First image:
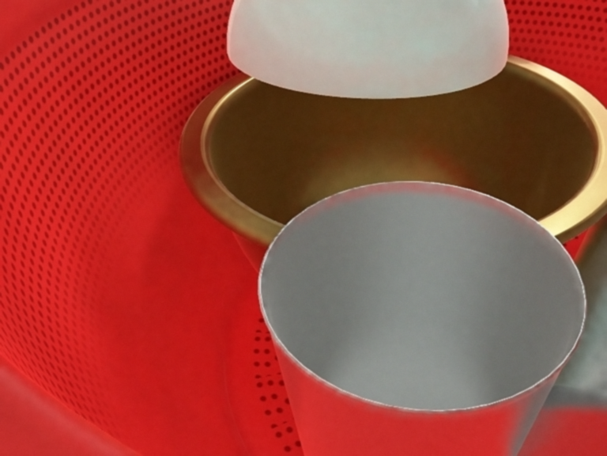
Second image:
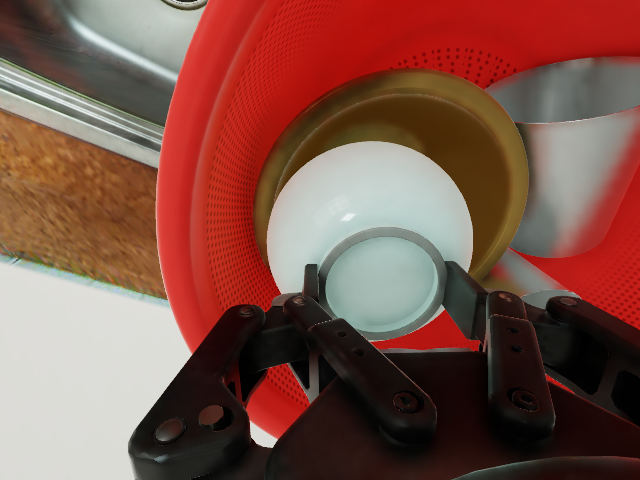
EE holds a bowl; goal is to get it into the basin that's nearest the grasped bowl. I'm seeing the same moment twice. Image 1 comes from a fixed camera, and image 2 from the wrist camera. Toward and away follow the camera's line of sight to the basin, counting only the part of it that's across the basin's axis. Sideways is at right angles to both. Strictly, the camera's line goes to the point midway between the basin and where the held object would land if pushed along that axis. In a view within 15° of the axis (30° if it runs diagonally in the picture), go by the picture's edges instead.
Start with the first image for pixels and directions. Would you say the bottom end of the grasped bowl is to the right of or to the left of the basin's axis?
left
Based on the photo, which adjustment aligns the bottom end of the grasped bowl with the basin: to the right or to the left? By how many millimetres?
right, 14.2 mm
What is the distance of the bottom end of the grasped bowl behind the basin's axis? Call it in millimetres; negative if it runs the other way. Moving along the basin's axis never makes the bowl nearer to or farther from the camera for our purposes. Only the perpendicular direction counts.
19.9
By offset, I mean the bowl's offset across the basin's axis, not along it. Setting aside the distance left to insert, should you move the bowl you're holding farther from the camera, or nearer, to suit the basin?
Nearer
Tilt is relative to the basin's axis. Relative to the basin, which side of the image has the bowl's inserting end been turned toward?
Left
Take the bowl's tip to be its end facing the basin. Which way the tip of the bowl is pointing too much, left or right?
It points too much to the left.
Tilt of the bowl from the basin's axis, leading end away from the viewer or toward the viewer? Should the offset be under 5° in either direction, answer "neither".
toward
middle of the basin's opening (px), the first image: [394, 121]
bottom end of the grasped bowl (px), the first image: [364, 50]
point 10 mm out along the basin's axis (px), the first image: [394, 101]
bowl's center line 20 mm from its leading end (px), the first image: [367, 5]
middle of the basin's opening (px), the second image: [392, 223]
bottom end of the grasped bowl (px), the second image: [365, 242]
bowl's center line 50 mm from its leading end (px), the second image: [379, 282]
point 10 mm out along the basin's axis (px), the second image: [396, 230]
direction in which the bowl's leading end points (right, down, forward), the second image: [-0.01, -0.40, 0.92]
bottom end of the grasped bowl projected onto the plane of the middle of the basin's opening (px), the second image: [358, 224]
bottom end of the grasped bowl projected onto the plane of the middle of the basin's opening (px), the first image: [364, 101]
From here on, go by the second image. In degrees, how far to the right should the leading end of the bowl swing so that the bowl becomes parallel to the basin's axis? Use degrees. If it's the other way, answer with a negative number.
-1
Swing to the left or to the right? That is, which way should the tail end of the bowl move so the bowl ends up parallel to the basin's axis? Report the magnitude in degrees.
right, 1°
